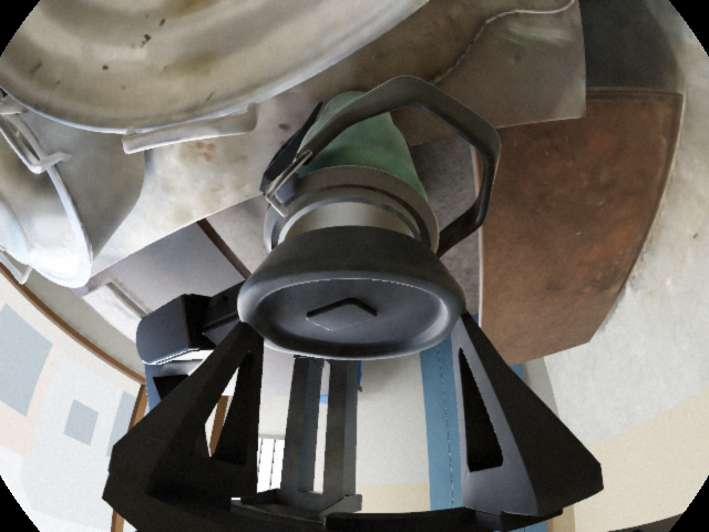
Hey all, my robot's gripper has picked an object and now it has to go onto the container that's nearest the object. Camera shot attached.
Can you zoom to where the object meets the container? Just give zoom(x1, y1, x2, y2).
zoom(200, 110, 520, 430)
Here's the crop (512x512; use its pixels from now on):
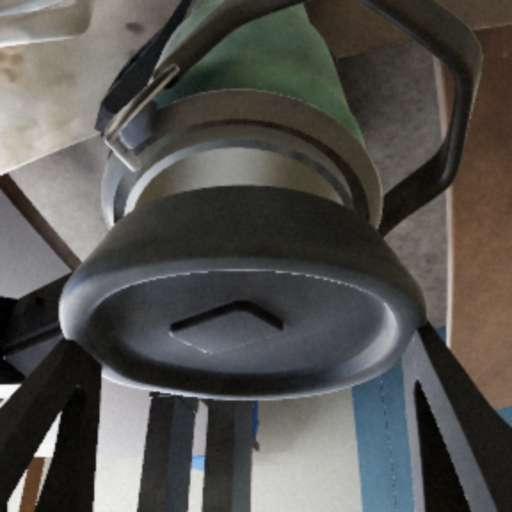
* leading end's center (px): x=237, y=283
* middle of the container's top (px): x=239, y=239
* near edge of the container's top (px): x=244, y=139
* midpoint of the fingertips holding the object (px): x=244, y=336
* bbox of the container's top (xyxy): [123, 141, 355, 308]
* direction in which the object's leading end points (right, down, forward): [0.01, -0.82, 0.57]
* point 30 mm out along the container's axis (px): x=236, y=324
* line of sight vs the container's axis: 46°
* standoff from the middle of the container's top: 20 mm
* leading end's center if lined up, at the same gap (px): x=237, y=292
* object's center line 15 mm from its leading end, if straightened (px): x=235, y=332
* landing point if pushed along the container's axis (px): x=240, y=230

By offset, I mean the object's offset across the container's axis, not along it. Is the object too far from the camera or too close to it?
Too close to the camera, by 4 mm.

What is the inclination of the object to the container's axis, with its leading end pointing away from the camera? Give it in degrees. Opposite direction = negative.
-9

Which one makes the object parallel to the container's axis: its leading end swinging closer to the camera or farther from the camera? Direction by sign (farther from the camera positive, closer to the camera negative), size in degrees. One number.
9
